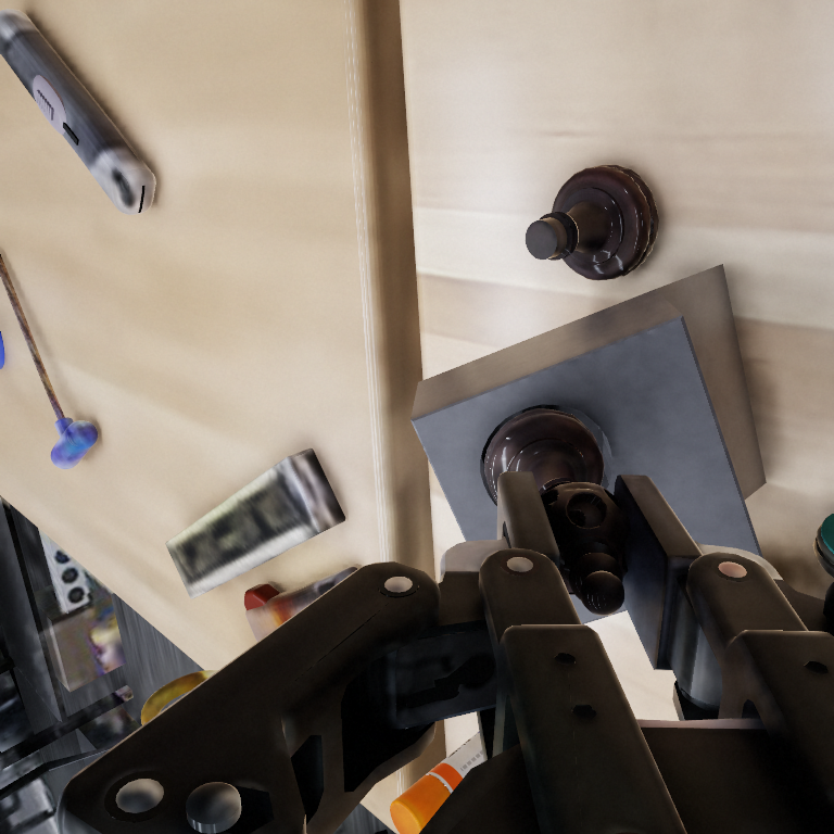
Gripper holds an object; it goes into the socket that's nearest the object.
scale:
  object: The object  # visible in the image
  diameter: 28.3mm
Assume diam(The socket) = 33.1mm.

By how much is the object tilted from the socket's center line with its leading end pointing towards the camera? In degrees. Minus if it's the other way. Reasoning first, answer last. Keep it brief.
If it were straight, the object would be seen about 23° from end-on
It's seen about 22° from end-on
Its back end leans 23 - 22 = 1° nearer to the camera, so its leading end points further from the camera
Answer: -1
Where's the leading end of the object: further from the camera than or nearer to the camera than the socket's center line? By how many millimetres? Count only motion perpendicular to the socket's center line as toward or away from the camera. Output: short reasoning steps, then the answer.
Leading end at (541,462), socket at (546,466)
Gap along the axis ≈ 4.6 mm
Pushed straight in, it lands at (539,455)
Its miss has a component of 12.2 px nearer to the camera
Scale that way ≈ 3.65 px/mm
Offset = 12.2 / 3.65 = 3.3 mm
Answer: Nearer, 3.3 mm
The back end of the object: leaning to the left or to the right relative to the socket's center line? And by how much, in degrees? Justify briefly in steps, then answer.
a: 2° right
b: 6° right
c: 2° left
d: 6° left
Leading end at (541,462)
50 mm back along its center line: (587,550)
If it were straight, that would be at (562,564)
The difference has a component of 27.5 px to the right
At about 5.35 px/mm, that's 27.5 / 5.35 = 5.1 mm
Its back end leans asin(5.1 / 50) = 6° that way, so its leading end points to the left
Answer: b
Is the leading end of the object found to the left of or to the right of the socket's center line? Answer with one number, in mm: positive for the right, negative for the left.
-1.0
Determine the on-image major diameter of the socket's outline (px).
133 px
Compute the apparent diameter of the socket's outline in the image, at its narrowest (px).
120 px
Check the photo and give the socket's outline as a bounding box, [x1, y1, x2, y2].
[480, 404, 612, 525]
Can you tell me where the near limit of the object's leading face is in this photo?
(529,408)
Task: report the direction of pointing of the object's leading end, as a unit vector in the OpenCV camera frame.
[-0.03, -0.28, 0.96]
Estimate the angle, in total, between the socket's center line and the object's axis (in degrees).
6°
